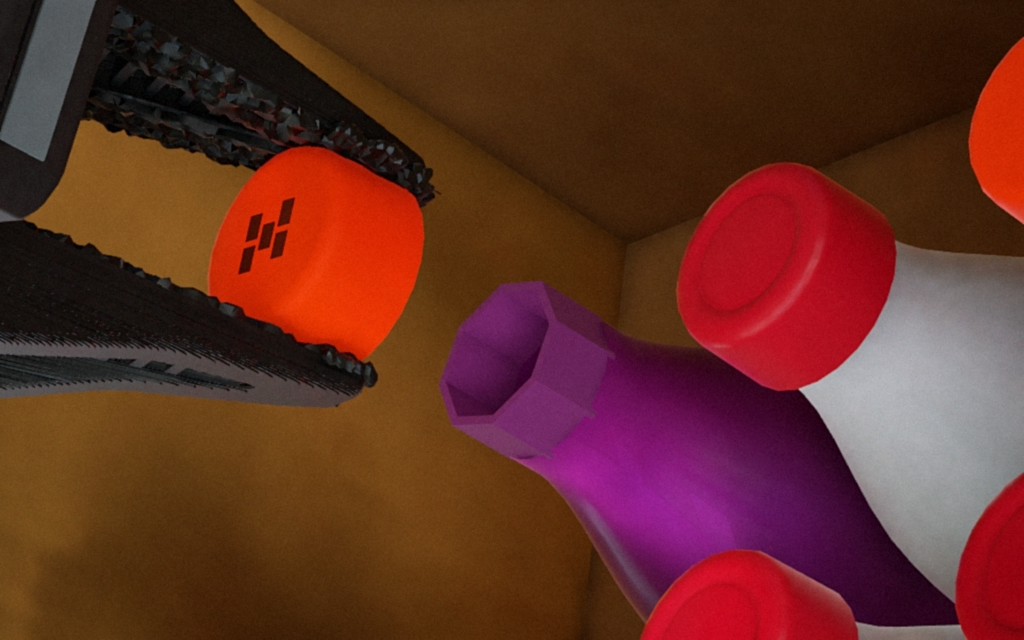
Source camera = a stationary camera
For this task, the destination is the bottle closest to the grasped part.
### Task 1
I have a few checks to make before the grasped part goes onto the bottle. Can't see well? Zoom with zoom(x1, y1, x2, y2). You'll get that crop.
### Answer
zoom(260, 100, 690, 530)
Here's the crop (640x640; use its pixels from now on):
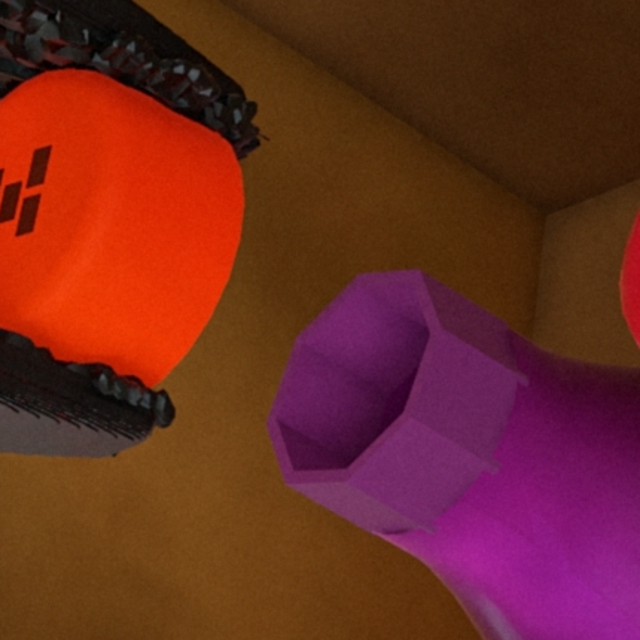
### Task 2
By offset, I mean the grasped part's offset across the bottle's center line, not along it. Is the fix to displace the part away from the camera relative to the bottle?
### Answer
Yes
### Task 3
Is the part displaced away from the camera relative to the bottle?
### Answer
No
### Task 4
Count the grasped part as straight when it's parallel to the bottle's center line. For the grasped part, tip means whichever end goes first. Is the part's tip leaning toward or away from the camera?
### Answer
It's leaning away from the camera.
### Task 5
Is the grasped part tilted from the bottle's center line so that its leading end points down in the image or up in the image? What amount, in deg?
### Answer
4° up
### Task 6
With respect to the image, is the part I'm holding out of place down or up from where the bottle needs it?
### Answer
down
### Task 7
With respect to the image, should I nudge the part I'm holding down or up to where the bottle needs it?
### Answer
up
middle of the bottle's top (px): (352, 376)
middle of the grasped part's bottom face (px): (138, 266)
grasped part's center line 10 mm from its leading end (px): (58, 226)
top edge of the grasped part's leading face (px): (212, 127)
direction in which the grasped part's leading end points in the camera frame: [0.73, 0.37, 0.57]
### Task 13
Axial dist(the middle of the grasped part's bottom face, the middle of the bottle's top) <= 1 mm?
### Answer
no
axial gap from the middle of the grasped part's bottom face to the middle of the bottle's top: 29.4 mm
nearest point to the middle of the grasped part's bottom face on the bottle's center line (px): (132, 245)
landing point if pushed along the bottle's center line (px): (359, 397)
